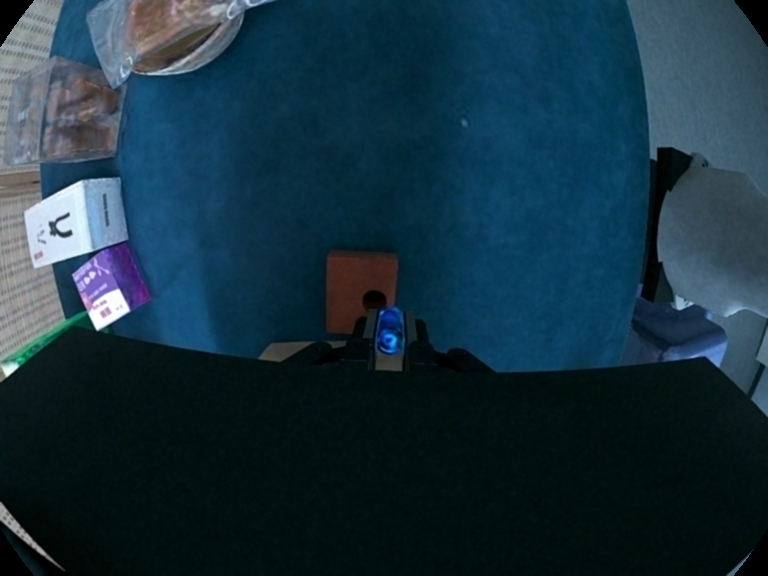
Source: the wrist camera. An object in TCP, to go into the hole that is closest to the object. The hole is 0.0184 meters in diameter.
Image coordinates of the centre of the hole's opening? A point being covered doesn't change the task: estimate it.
[374, 301]

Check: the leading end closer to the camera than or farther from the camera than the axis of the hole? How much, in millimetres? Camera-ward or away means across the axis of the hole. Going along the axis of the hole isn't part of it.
Farther, 3.2 mm

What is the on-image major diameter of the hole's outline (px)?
25 px

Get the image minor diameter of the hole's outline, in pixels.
23 px

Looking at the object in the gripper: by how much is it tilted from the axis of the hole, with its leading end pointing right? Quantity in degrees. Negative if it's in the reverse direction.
3.8

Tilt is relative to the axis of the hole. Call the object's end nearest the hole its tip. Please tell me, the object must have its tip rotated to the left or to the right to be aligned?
To the left.

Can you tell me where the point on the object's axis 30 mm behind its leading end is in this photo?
[390, 335]

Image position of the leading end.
[391, 318]

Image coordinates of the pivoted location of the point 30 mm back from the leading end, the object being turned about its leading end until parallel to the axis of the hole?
[393, 338]

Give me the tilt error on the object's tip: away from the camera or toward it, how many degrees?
Away from the camera, 3.8°

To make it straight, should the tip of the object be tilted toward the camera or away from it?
The tip should be tilted 3.8° toward the camera.

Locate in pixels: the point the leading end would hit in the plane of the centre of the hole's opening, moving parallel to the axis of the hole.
[389, 304]

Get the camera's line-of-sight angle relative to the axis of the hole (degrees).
20.6 deg

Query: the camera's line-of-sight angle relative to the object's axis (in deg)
20.0 deg

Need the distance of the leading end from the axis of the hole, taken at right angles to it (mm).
11.2 mm
